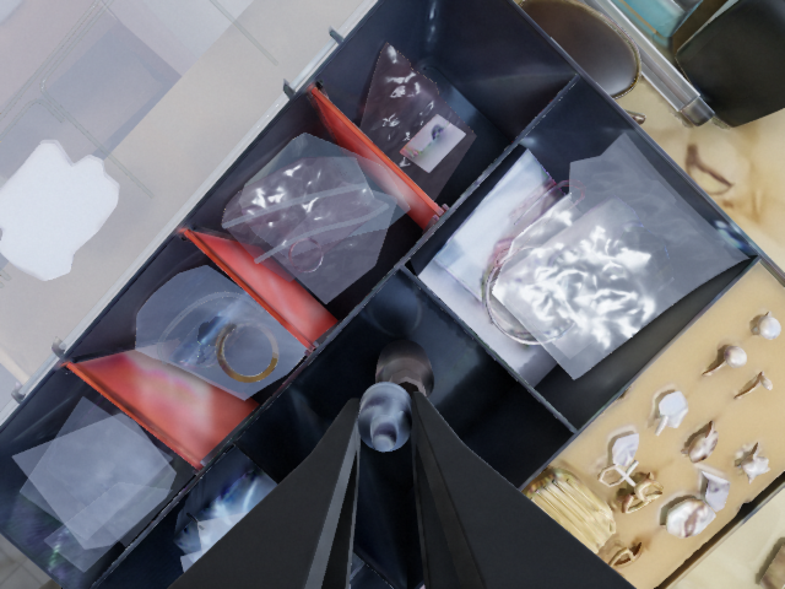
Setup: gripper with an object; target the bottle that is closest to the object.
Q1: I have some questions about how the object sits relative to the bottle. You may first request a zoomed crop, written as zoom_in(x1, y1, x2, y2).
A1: zoom_in(310, 330, 460, 480)
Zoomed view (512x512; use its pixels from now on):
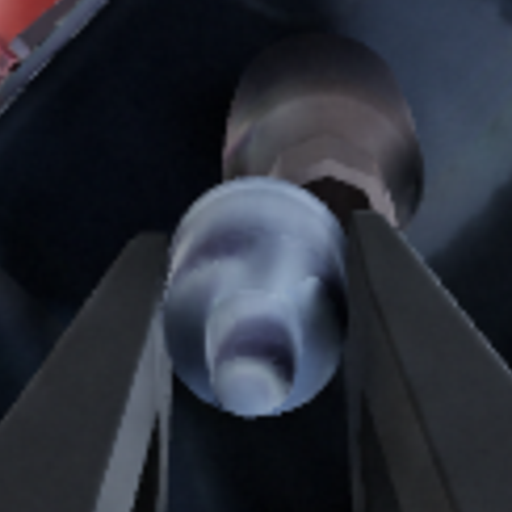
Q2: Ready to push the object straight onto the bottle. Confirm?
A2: No. Move the object 6.0 mm to the right and 2.9 mm nearer to the camera. Then guide it straight on.
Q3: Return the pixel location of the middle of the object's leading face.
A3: (260, 265)
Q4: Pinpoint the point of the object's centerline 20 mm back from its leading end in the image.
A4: (254, 370)
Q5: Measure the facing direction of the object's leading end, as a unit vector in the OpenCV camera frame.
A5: [0.01, -0.07, 1.00]
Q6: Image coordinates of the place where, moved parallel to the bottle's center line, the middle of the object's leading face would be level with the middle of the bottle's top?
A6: (261, 256)
